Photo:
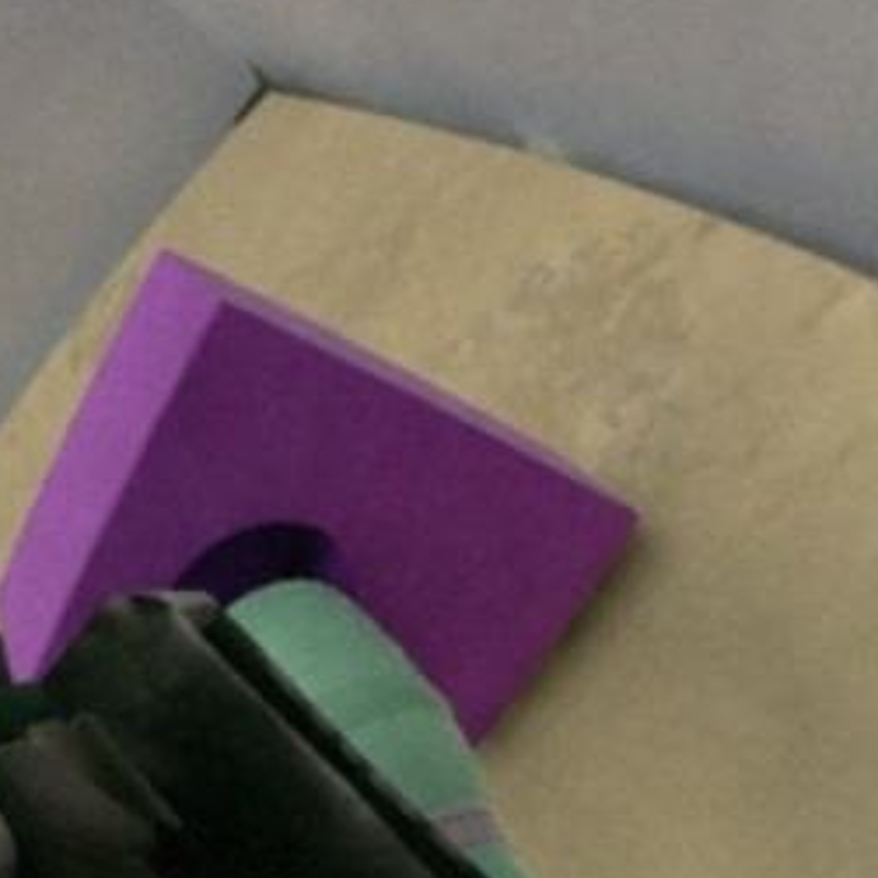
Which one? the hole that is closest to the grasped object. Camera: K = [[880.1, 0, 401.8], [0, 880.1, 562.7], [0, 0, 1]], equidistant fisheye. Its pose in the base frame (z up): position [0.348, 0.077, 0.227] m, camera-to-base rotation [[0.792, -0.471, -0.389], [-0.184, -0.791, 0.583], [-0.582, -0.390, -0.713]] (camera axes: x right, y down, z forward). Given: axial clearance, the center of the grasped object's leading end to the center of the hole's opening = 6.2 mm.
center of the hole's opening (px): [260, 615]
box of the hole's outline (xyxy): [158, 521, 357, 698]
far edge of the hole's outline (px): [300, 676]
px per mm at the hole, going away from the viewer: 3.3
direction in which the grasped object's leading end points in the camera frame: [-0.49, -0.65, 0.59]
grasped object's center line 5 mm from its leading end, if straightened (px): [276, 648]
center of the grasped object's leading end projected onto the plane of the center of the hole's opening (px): [257, 617]

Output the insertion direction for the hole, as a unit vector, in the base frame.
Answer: [-0.40, 0.92, 0.00]

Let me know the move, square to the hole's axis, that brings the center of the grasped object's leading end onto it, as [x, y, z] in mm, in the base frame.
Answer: [0.8, 0.3, -0.5]

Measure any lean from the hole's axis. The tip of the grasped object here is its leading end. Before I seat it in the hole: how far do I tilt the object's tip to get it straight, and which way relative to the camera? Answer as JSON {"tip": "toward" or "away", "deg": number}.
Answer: {"tip": "away", "deg": 8}

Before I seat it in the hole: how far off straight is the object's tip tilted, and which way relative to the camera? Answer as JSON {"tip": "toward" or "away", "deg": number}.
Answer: {"tip": "toward", "deg": 8}
